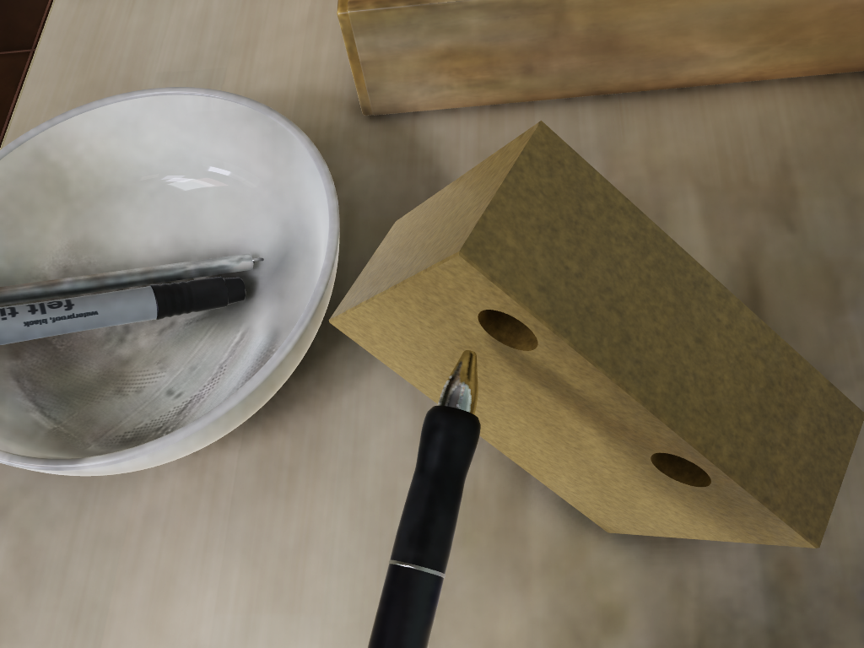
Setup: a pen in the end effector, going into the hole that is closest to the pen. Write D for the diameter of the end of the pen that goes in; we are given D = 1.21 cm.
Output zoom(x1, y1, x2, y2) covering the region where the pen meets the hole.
zoom(290, 250, 620, 580)
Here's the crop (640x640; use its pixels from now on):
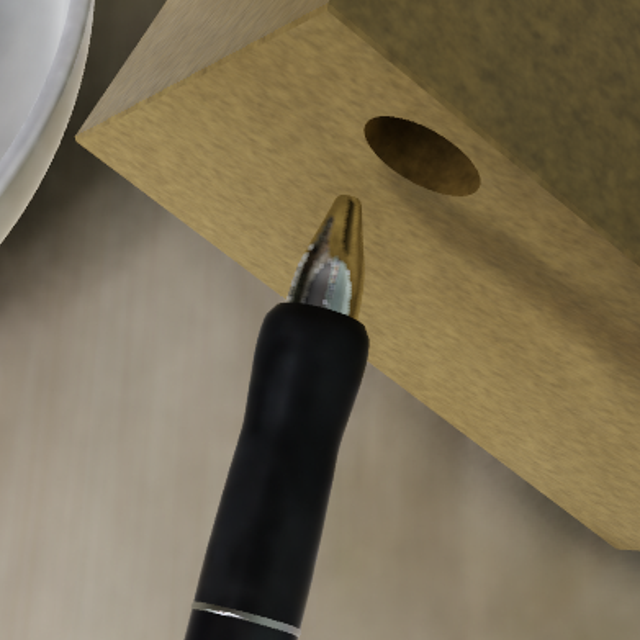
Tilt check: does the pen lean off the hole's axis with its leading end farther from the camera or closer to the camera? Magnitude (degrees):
closer, 5°
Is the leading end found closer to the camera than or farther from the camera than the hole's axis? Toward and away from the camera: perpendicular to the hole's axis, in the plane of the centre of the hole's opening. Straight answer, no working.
farther
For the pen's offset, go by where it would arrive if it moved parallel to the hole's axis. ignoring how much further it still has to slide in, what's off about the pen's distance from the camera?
it's too far
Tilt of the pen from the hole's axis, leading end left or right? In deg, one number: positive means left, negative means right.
16
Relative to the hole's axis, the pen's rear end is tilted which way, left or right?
right
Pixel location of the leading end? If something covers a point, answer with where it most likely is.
(349, 198)
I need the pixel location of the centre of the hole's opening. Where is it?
(421, 156)
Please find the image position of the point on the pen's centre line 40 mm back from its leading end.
(261, 555)
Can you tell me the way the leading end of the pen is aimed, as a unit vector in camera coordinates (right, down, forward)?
[0.24, -0.92, 0.32]
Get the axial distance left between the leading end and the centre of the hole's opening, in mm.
5 mm
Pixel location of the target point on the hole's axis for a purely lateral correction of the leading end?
(399, 195)
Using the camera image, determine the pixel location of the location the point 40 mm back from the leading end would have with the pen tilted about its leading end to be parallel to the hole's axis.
(166, 511)
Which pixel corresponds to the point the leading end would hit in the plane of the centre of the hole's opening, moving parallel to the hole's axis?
(371, 161)
